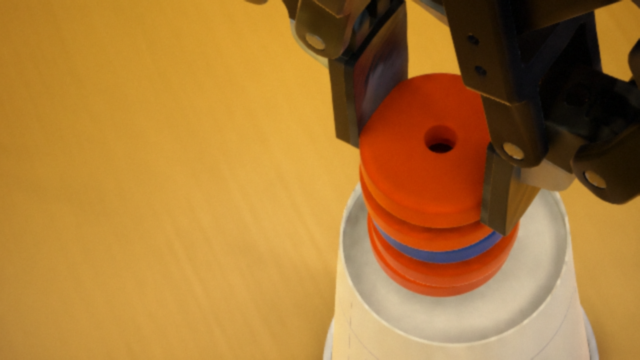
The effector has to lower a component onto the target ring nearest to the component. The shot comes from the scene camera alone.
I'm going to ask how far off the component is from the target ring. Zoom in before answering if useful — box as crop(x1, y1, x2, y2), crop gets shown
crop(290, 20, 590, 320)
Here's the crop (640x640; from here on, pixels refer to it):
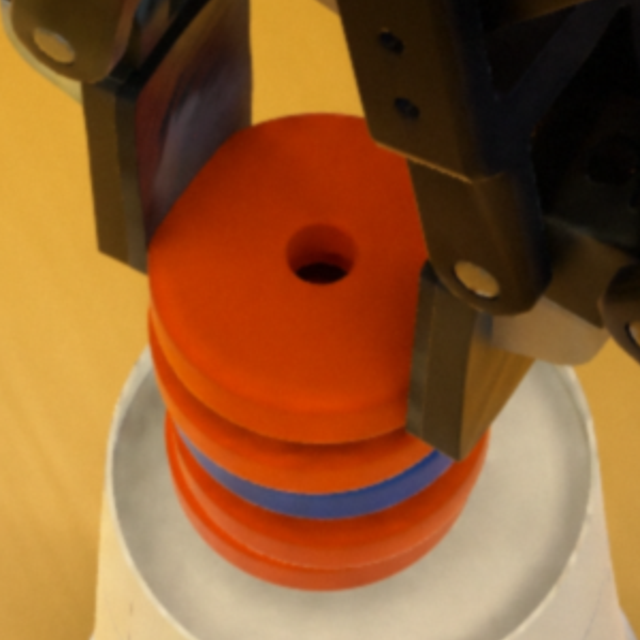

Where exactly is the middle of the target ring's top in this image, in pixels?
(315, 309)

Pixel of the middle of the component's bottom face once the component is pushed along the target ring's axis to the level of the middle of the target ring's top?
(321, 309)

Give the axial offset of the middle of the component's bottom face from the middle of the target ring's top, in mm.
3 mm

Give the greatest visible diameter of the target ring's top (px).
335 px

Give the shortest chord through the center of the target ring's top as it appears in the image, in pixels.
300 px

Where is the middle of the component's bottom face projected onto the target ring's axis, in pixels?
(314, 297)

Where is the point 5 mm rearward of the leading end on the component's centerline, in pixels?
(320, 275)

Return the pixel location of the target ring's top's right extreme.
(483, 298)

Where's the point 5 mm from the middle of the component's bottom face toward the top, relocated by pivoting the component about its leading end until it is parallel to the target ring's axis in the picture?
(319, 278)

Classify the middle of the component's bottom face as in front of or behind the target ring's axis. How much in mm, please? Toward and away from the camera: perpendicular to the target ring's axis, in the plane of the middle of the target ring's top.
0 mm

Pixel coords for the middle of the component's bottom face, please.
(320, 298)

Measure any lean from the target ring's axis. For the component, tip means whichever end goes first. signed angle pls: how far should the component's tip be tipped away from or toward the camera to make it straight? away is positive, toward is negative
+4°

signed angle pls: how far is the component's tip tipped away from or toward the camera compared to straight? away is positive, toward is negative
-4°

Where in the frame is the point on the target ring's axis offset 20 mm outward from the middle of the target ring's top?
(309, 227)

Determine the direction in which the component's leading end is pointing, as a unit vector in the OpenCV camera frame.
[0.06, 0.48, 0.87]

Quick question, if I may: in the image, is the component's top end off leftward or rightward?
It is off 2° rightward.
